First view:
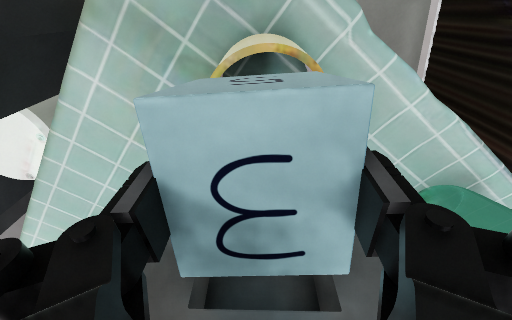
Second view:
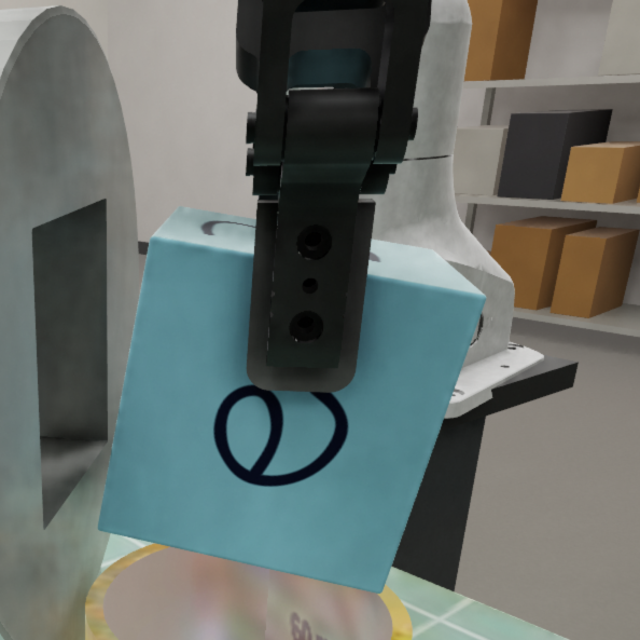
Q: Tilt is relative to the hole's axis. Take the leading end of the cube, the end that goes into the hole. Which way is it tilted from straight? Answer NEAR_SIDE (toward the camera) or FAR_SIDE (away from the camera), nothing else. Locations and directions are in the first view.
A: NEAR_SIDE
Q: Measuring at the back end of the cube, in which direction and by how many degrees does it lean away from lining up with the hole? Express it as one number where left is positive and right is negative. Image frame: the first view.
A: +5°
